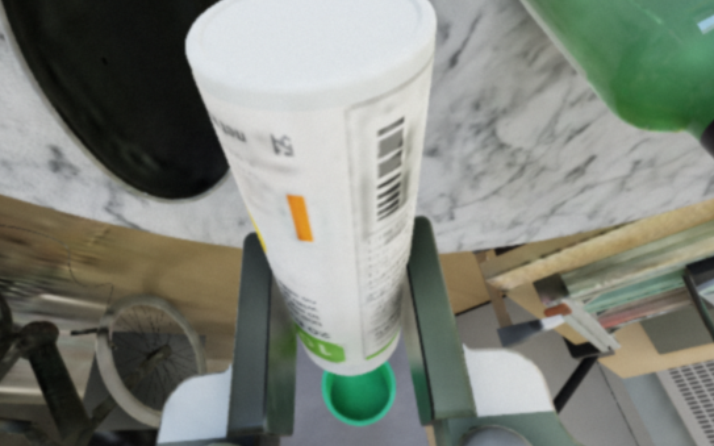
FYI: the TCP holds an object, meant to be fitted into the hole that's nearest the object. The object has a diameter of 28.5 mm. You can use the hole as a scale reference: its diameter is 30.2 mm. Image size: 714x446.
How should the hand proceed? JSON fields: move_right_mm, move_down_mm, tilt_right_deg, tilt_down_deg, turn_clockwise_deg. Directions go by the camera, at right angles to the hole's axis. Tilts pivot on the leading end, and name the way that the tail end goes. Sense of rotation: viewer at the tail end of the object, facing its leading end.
{"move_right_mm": 0.3, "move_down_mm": -0.4, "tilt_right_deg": 0, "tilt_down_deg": 4, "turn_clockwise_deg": 0}
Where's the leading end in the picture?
[349, 323]
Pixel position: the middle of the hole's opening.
[358, 383]
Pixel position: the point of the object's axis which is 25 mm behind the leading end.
[343, 279]
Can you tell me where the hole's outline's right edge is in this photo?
[391, 383]
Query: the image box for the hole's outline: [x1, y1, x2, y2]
[325, 350, 391, 420]
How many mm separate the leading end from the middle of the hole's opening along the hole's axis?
Can't tell exactly when looking along the axis: roughly 76 to 96 mm. A side view would help.
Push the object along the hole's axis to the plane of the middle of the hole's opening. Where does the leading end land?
[357, 384]
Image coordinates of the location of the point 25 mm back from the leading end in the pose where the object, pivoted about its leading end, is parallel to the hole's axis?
[344, 285]
